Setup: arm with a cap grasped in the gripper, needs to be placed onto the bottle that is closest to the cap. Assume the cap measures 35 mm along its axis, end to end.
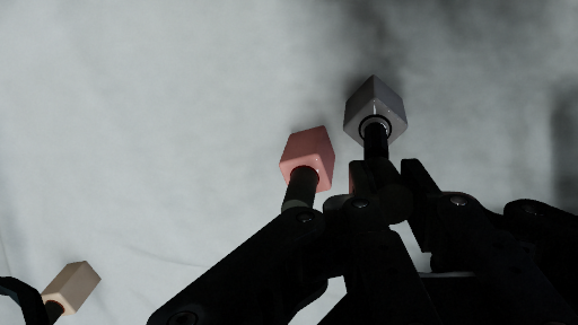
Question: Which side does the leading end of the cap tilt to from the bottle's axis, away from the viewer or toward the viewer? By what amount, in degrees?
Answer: 11 degrees away

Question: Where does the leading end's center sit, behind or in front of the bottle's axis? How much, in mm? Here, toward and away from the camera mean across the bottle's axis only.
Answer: 0.1 mm in front

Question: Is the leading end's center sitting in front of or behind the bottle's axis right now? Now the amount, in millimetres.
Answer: 0.1 mm in front

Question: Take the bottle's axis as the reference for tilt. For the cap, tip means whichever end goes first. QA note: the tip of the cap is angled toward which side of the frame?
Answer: Left

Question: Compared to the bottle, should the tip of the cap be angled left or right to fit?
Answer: Right.

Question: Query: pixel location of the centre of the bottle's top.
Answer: (376, 157)

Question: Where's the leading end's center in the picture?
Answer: (376, 173)

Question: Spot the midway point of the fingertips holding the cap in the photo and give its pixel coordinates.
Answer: (382, 180)

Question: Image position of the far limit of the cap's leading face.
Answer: (378, 191)

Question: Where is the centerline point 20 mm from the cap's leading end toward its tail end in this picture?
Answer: (385, 190)

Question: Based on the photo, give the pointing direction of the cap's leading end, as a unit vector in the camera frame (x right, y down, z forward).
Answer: [0.04, -0.30, 0.95]

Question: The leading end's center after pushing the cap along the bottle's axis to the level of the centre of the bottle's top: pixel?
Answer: (376, 157)

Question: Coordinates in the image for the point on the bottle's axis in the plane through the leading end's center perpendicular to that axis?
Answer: (377, 174)

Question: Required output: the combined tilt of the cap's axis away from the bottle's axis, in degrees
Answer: 14
